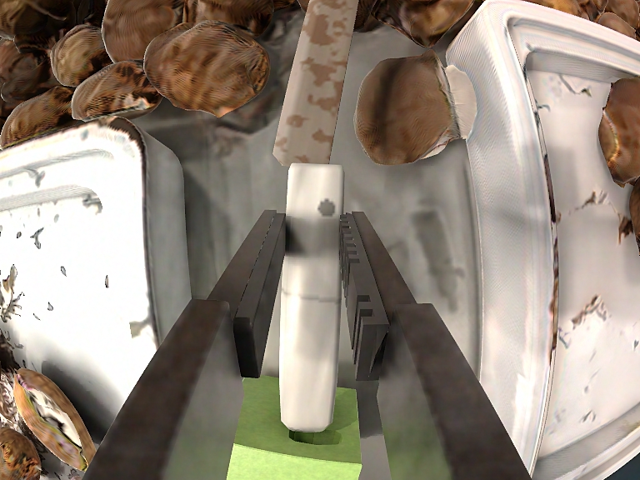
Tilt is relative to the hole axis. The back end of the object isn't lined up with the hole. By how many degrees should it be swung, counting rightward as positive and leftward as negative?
+4.2°
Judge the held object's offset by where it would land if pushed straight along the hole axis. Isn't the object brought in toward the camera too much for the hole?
No
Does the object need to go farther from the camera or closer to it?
Closer to the camera, by 1.9 mm.
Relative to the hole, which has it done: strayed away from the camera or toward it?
away
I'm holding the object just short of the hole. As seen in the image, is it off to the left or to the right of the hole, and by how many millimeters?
To the left, 4.0 mm
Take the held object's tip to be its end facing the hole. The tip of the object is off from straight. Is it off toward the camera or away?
away
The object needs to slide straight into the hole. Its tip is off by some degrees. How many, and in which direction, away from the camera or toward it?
6.5 degrees, away from the camera.
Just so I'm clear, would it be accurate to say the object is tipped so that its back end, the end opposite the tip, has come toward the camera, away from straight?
Yes
